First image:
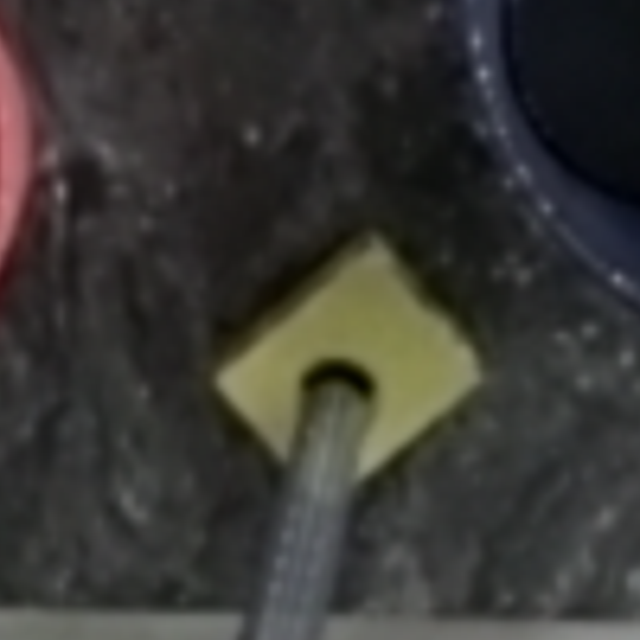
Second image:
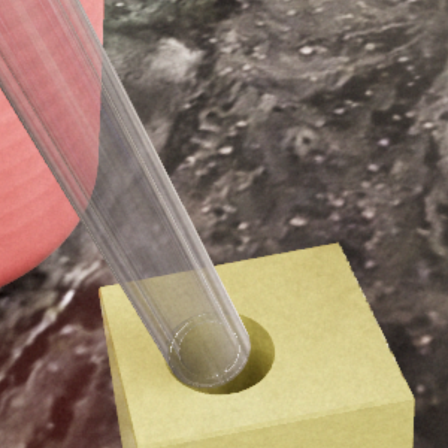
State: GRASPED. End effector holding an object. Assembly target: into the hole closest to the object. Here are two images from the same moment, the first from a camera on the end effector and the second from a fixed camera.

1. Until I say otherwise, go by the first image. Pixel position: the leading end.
[333, 413]
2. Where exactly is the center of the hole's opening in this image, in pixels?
[336, 401]
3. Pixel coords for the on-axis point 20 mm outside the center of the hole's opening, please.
[335, 422]
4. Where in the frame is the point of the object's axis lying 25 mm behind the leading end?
[314, 495]
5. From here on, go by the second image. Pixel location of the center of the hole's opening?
[218, 351]
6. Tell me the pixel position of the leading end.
[208, 349]
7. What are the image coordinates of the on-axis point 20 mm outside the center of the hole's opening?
[207, 216]
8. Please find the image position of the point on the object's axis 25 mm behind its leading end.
[138, 222]
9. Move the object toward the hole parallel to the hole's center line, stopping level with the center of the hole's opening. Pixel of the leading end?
[209, 359]
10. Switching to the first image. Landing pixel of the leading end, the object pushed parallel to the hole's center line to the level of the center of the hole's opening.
[333, 411]
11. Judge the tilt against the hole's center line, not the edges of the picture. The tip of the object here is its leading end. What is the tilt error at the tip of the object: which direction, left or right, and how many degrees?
Right, 4°
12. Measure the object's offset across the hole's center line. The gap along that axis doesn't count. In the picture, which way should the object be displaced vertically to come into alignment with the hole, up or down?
Up
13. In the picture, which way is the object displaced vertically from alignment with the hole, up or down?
Down
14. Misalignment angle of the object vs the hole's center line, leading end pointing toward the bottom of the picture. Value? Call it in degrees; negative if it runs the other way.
-17
